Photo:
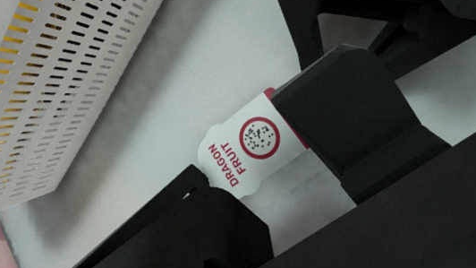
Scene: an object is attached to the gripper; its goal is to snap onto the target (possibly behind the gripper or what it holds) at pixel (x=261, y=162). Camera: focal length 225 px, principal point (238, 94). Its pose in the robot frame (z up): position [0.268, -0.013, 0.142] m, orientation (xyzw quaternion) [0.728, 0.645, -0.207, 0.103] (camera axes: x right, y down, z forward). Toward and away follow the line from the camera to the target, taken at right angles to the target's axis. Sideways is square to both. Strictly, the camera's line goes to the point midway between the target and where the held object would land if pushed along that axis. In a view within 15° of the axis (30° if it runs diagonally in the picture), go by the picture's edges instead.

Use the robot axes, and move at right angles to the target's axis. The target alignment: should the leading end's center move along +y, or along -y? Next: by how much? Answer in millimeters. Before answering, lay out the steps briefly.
Move toward the bottom of the picture ≈ 11.0 mm, along [0.97, 0.26, 0.00]
Move to the far side ≈ 3.3 mm, along [0.26, -0.97, 0.00]
y: 11.0 × 0.26 + 3.3 × -0.97 = -0.3 mm
So: -y, 0.3 mm
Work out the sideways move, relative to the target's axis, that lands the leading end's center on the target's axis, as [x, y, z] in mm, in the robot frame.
[11.5, -0.3, 0.0]
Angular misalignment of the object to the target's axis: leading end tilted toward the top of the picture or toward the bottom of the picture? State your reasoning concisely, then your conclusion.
Leading end at (247, 147)
10 mm back along its center line: (241, 149)
If it were straight, that would be at (240, 148)
The difference has a component of 1.7 px toward the bottom of the picture
At about 1.94 px/mm, that's 1.7 / 1.94 = 0.9 mm
Its rear end leans asin(0.9 / 10) = 5° that way, so its leading end points toward the top of the picture
So: up
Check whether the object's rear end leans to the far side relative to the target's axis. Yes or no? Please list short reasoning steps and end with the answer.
Leading end at (247, 147)
10 mm back along its center line: (241, 149)
If it were straight, that would be at (240, 148)
The difference has a component of 1.3 px to the near side
At about 1.7 px/mm, that's 1.3 / 1.7 = 0.8 mm
Its rear end leans asin(0.8 / 10) = 5° that way, so its leading end points to the far side
So: no
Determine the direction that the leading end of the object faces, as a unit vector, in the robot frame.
[-0.06, -0.10, -0.99]
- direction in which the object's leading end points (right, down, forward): [0.34, 0.07, 0.94]
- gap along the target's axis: 20.2 mm
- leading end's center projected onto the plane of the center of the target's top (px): (259, 144)
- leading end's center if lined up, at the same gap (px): (248, 167)
